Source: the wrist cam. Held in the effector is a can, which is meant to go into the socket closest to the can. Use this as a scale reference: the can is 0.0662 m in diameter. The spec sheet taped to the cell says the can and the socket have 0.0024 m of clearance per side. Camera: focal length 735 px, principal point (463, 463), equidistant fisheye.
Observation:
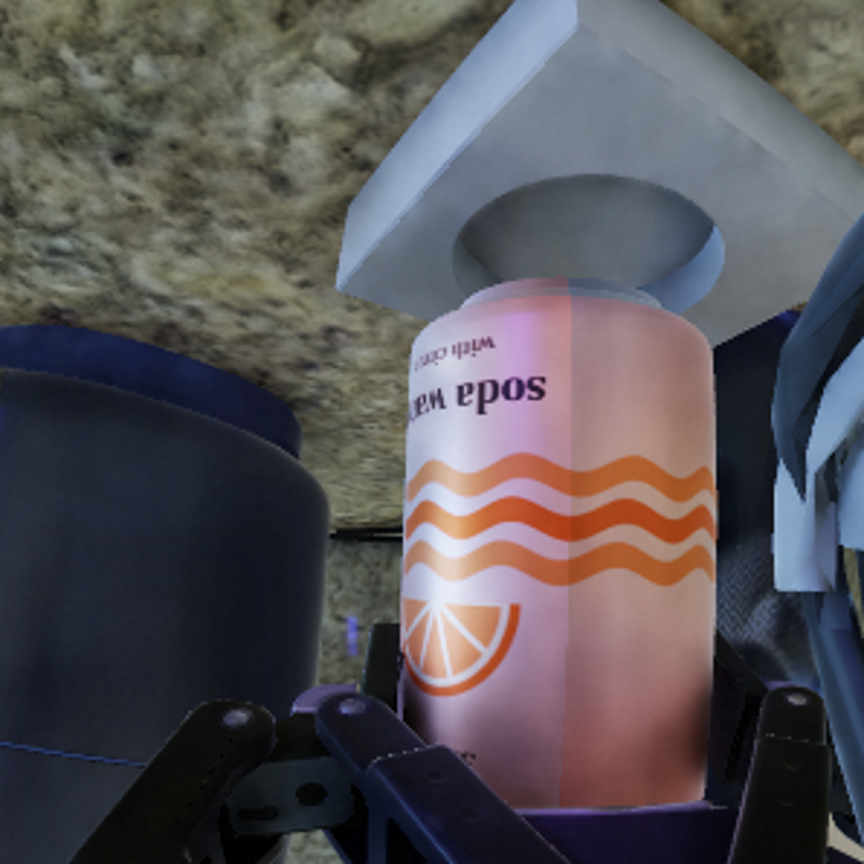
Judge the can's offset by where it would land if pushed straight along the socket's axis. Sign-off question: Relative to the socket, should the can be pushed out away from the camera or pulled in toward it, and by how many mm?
Out away from the camera, 16.1 mm
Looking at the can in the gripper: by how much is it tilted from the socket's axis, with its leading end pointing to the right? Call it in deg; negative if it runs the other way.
1
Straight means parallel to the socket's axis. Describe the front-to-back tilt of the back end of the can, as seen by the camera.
Leaning away from the camera
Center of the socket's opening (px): (588, 267)
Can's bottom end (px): (561, 314)
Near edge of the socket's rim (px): (586, 174)
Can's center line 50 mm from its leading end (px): (559, 539)
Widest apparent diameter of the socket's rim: 273 px
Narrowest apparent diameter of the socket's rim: 161 px
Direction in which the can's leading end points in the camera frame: [0.03, -0.99, 0.13]
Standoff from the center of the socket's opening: 24.6 mm
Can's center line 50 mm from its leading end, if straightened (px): (564, 531)
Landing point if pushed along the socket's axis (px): (559, 229)
